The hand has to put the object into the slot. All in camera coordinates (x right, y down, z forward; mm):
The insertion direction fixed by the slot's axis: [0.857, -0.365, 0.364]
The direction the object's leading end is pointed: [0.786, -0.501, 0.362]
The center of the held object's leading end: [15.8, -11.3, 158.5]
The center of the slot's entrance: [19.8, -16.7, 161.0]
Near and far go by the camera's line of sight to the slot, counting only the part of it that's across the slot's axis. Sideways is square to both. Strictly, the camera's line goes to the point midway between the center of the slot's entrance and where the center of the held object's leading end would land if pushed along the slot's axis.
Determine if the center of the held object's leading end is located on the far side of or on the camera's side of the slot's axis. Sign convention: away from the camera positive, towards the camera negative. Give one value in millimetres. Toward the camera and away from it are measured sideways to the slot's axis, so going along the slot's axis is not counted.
-0.3
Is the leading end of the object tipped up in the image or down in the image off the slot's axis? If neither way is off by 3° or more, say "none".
Up
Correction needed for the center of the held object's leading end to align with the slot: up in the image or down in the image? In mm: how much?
Up, 3.4 mm
